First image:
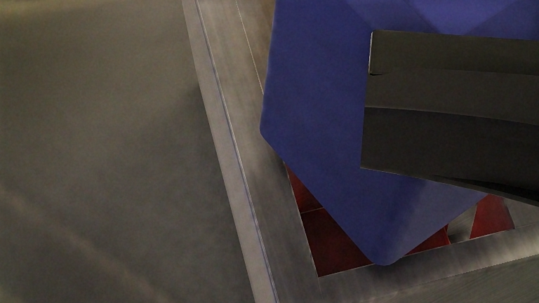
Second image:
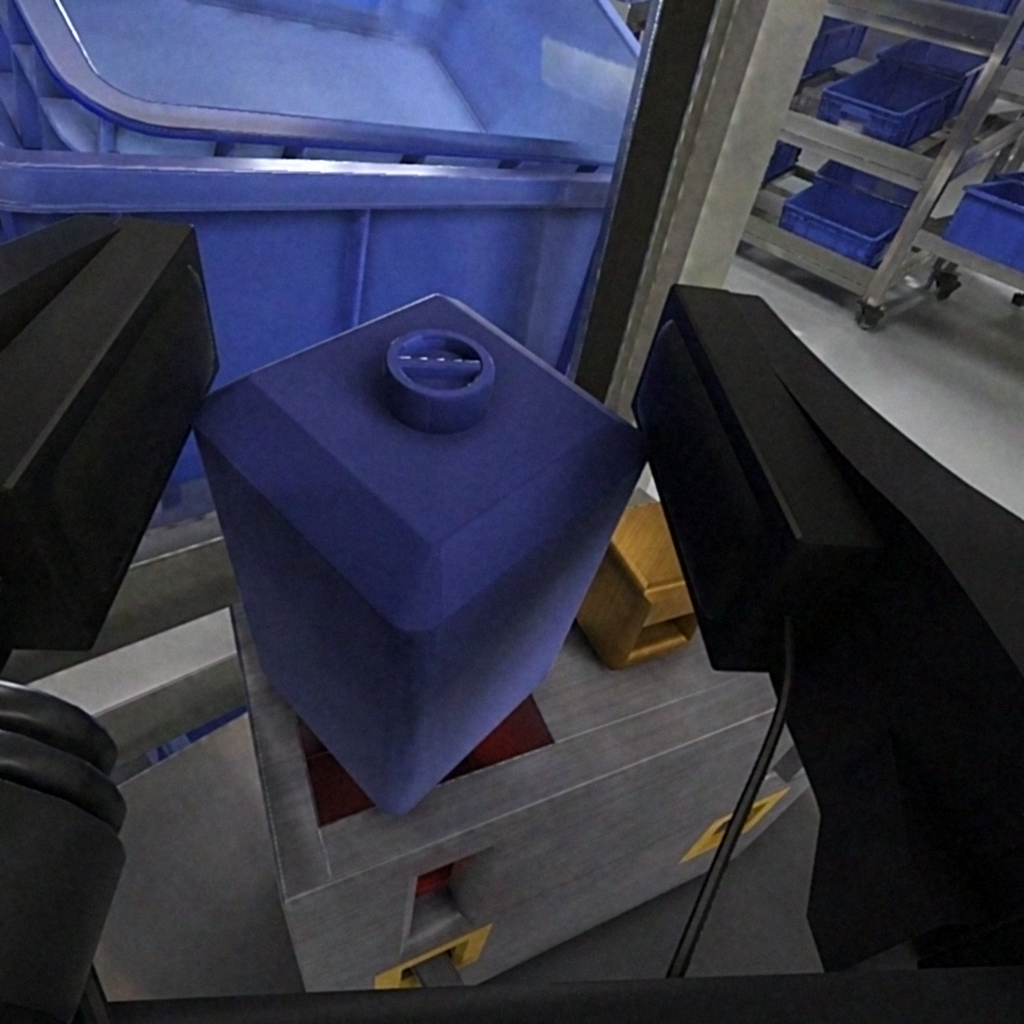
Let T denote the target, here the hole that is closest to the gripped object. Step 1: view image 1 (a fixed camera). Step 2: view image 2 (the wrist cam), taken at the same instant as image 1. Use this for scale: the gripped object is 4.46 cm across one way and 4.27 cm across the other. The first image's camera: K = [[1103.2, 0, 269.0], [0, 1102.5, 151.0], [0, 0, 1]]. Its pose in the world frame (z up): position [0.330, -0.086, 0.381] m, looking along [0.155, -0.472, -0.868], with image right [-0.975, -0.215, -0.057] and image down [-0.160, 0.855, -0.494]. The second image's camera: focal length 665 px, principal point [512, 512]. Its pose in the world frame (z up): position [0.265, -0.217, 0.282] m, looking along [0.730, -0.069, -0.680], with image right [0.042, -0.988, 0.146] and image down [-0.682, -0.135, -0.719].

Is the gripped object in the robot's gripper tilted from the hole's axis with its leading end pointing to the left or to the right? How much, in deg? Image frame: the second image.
Left, 0.7°

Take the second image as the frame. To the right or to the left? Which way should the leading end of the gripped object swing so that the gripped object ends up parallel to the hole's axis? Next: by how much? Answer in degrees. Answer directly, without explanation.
Right, 0.7°

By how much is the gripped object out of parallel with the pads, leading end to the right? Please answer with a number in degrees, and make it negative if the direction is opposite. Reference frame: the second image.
-0.4

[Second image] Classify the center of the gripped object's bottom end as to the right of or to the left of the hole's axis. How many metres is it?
Left, 0.0003 m
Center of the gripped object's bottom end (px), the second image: [409, 664]
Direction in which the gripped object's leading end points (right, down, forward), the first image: [-0.07, 0.49, 0.87]
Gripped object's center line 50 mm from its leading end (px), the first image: [431, 15]
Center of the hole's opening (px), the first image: [385, 162]
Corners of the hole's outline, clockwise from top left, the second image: [274, 627], [474, 580], [554, 743], [319, 827]
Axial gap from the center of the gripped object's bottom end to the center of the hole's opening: 0.0072 m

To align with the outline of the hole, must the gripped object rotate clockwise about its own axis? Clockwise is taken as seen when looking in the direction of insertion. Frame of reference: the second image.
Yes

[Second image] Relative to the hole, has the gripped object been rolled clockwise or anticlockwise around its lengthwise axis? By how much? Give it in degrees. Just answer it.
Anticlockwise, 24.1°
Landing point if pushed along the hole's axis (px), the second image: [408, 684]
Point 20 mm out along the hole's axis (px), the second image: [413, 627]
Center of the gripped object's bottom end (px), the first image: [387, 148]
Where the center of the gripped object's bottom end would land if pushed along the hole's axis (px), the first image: [385, 163]

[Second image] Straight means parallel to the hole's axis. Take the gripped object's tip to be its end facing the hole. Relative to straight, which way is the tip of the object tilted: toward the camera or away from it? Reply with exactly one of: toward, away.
away
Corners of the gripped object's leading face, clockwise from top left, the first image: [251, 125], [393, 36], [522, 170], [379, 273]
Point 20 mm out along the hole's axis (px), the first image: [388, 117]
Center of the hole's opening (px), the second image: [409, 683]
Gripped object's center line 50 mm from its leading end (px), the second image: [424, 512]

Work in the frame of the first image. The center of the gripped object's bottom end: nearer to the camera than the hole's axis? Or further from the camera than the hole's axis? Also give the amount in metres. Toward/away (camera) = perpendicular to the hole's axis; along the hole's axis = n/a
Nearer, 0.0003 m

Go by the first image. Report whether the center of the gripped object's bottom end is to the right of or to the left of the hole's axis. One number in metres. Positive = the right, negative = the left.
0.0001
